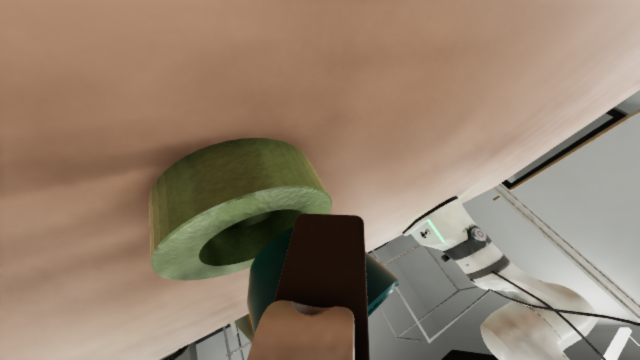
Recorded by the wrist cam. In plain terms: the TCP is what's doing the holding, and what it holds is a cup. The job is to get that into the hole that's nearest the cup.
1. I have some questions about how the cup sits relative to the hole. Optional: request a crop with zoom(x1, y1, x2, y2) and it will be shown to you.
zoom(70, 60, 370, 360)
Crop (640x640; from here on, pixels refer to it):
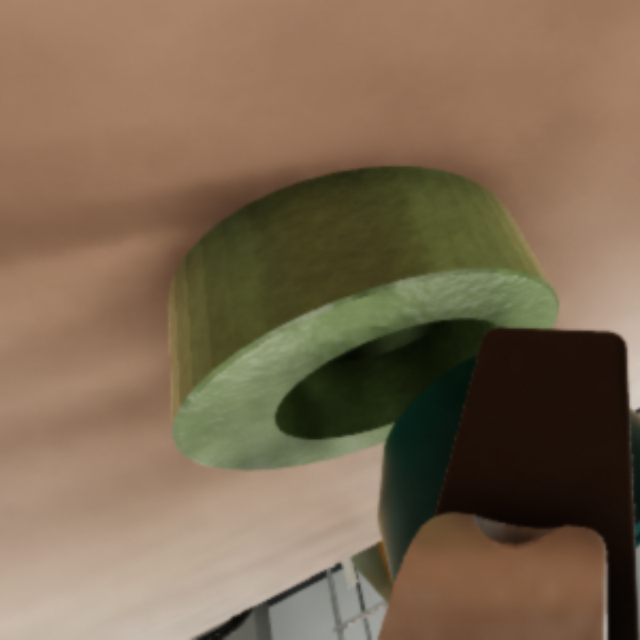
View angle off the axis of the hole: 69°

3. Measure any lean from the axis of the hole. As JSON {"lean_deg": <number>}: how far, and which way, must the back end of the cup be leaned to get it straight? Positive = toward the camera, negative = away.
{"lean_deg": -10}

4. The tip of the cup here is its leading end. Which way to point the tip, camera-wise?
Toward the camera.

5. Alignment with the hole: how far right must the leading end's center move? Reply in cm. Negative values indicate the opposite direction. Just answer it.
-1.30

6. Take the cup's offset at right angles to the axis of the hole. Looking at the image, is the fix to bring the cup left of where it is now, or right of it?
The fix is to bring it left.

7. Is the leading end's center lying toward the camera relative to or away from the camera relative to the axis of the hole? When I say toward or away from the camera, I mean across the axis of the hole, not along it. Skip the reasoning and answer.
Toward

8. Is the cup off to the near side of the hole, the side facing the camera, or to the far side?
near
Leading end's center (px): (469, 409)

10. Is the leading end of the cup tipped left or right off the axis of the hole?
Left

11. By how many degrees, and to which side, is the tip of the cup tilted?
10° to the left
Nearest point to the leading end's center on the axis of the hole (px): (421, 438)
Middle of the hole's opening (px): (403, 383)
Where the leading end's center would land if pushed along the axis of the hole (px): (448, 356)
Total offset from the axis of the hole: 1.42 cm
